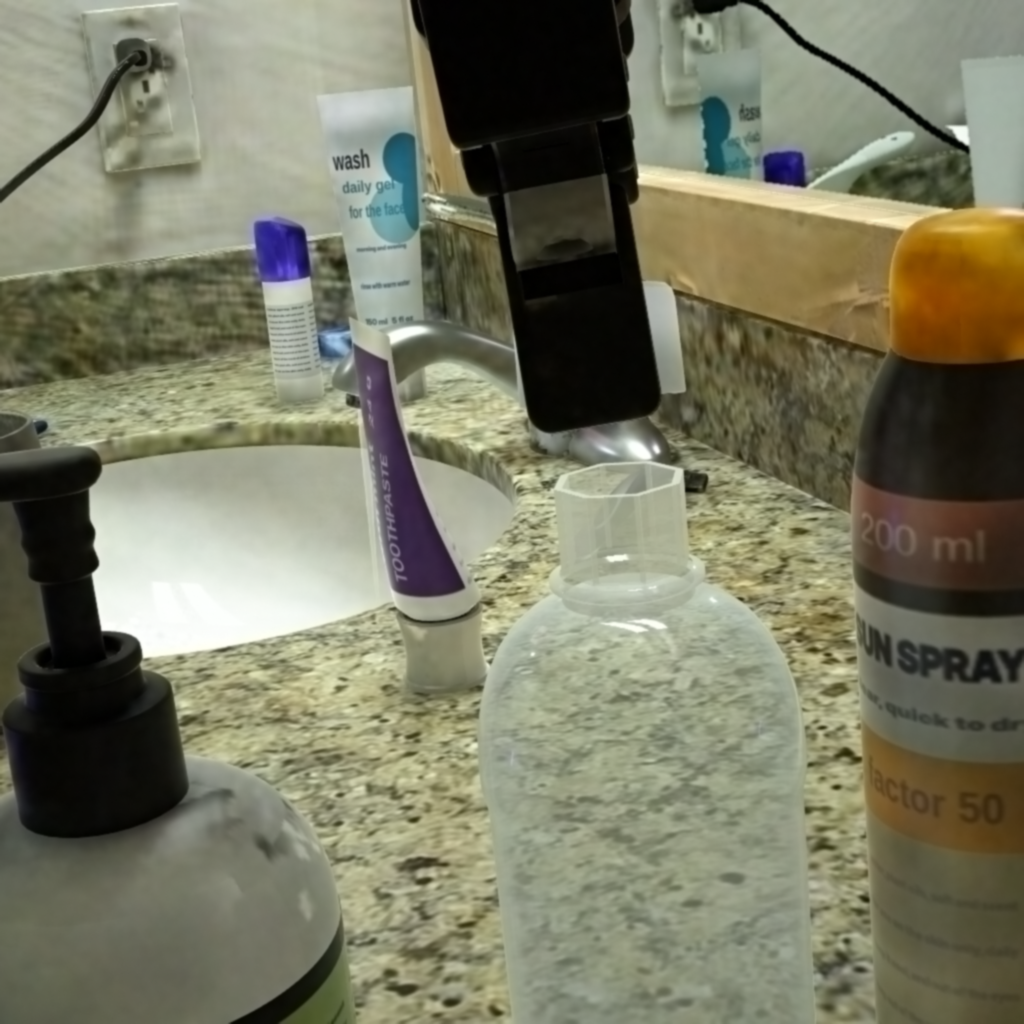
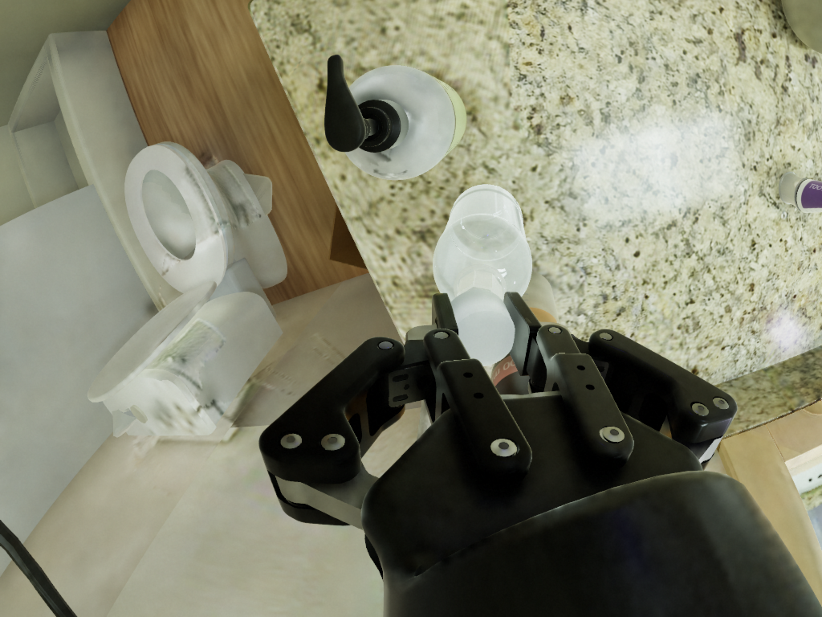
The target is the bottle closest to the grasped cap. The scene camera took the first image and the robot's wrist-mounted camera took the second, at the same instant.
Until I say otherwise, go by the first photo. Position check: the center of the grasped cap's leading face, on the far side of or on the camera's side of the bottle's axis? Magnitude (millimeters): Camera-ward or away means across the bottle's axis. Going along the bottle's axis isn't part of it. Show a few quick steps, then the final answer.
The first photo: leading end at (602, 400), bottle at (619, 478)
The second photo: leading end at (475, 318), bottle at (478, 305)
Let g be the gap along the axis, d the offset away from the first photo's camera, and s the offset to the right in the first photo
s ≈ -1.7 mm
In the first photo it looks 13.8 mm out along the axis: 0.96 g + 0.27 d = 13.8
In the second photo it looks -0.6 mm across the axis (right is positive): 1.0 d + 0.04 s = -0.6
Solving: g = 14.5 mm, d = -0.5 mm
Answer: 0.5 mm to the camera's side

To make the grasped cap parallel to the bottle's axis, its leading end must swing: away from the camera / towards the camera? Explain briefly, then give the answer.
If it were straight, the grasped cap would be seen about 77° from end-on
It's seen about 91° from end-on
Its tail end leans 91 - 77 = 14° away from the camera, so its leading end points towards the camera
Answer: Away

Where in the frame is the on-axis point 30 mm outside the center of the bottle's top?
(605, 310)

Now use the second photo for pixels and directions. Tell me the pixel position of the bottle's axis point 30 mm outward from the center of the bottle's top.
(474, 340)

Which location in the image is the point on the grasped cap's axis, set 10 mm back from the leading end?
(479, 329)

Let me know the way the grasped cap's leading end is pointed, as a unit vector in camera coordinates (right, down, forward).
[-0.03, -0.48, 0.88]

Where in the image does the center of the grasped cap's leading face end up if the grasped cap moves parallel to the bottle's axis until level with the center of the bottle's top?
(477, 302)

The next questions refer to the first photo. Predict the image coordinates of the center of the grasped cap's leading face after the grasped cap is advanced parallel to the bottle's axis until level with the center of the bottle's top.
(609, 480)
